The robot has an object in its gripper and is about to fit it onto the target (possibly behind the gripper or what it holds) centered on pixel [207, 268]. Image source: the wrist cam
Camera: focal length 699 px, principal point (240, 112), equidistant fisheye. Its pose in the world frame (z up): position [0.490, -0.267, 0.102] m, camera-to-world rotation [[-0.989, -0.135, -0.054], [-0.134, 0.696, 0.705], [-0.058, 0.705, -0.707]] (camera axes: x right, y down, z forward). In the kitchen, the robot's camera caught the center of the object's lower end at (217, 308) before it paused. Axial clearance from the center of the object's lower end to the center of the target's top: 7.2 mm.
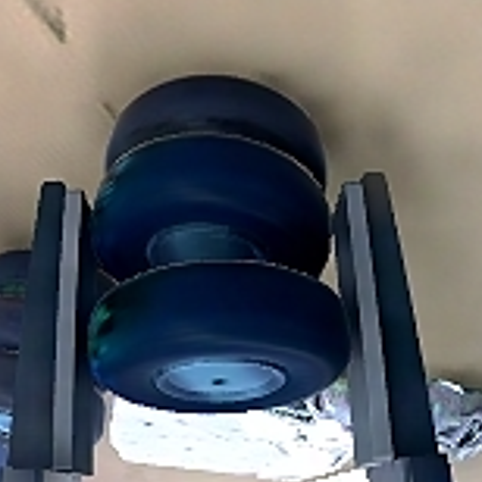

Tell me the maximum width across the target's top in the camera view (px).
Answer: 222 px
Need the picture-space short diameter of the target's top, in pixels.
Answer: 118 px
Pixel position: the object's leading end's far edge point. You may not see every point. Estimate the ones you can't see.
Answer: (211, 350)
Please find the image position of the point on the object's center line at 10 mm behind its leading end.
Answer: (219, 362)
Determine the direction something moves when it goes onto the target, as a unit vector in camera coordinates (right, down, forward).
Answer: [0.06, -0.71, 0.71]
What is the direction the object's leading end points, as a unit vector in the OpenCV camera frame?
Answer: [-0.05, -0.76, 0.65]
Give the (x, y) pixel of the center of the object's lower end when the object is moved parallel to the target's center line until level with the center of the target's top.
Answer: (220, 274)
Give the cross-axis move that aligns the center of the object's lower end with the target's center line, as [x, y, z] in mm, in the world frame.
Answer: [2.6, -1.3, 0.0]
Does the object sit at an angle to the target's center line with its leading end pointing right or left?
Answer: left
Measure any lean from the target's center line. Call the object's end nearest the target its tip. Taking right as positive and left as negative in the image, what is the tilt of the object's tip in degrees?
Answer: -6.6°
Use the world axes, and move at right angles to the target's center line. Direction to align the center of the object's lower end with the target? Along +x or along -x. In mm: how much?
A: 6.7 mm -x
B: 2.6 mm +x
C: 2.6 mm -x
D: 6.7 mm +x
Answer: B
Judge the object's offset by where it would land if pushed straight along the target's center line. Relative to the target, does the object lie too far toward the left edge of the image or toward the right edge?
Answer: It lies too far toward the right edge.
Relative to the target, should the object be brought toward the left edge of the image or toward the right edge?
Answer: It should be brought toward the left edge.
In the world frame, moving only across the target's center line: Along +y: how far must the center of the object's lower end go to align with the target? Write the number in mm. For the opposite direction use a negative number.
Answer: -1.3
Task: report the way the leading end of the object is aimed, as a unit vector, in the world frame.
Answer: [0.12, -0.07, -0.99]
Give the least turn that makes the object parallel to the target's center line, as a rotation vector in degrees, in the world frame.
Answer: [4, 7, 0]
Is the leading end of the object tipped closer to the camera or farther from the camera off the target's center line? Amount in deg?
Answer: closer, 4.2°
